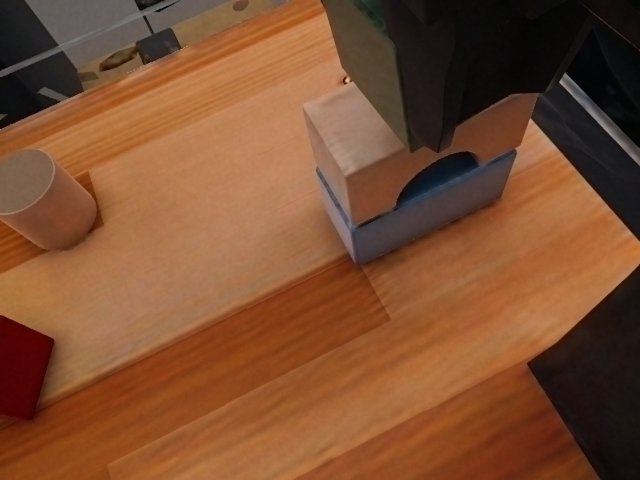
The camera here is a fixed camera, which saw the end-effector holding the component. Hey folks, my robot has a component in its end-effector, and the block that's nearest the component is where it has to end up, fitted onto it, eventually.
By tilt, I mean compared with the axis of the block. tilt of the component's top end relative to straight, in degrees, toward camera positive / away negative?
+2.3°

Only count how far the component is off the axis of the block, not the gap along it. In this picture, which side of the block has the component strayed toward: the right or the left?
It has strayed toward the right.

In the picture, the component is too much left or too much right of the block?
Too much right

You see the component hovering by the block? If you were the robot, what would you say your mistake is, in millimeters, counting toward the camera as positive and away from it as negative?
+16.4 mm

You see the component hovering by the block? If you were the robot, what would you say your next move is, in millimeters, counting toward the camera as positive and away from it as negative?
-16.4 mm

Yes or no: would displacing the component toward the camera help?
No

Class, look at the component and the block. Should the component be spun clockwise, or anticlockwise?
clockwise

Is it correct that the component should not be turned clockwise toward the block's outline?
No

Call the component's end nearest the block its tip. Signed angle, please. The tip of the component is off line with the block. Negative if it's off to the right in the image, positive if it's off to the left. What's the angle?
-6.1°
